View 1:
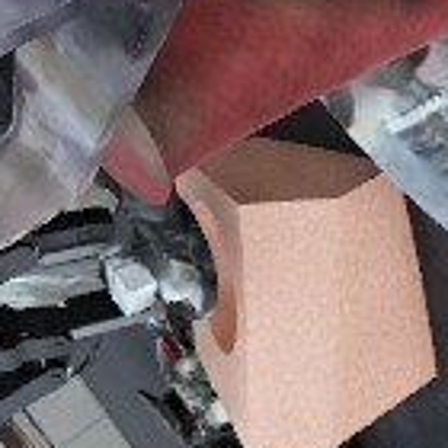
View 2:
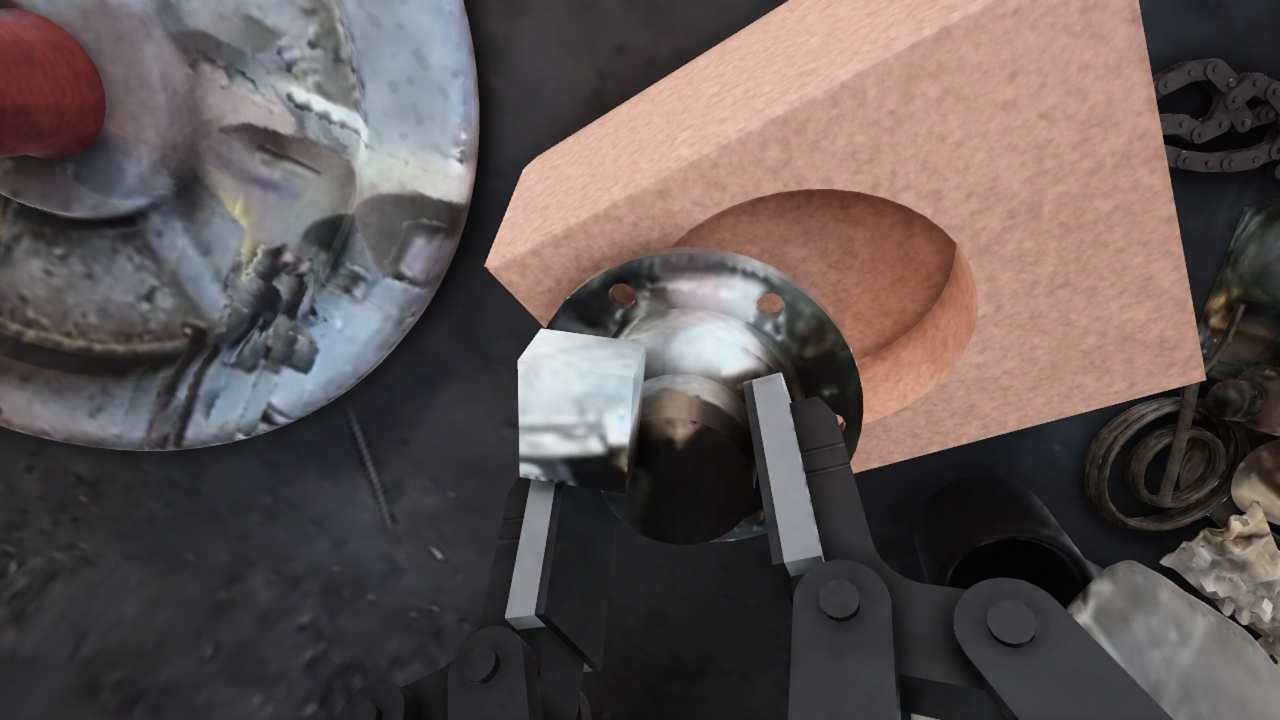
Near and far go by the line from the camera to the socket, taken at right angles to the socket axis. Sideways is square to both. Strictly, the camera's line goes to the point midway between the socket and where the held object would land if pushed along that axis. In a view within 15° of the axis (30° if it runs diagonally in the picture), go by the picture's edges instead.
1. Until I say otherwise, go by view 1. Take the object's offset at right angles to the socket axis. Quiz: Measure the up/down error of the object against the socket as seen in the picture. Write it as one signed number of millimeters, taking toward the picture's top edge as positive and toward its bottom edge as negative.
+17.4 mm

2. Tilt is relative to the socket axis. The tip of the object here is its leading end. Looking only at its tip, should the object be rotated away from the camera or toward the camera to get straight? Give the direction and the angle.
Toward the camera, 14°

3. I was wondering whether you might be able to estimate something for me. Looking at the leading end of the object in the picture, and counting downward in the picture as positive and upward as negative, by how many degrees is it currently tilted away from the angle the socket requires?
-13°

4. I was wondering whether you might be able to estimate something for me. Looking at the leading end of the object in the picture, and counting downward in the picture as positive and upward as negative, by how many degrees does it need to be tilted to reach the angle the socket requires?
+13°

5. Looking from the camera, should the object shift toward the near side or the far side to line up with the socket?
Far side

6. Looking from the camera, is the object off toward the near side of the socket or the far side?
Near side

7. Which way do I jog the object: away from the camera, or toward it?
away
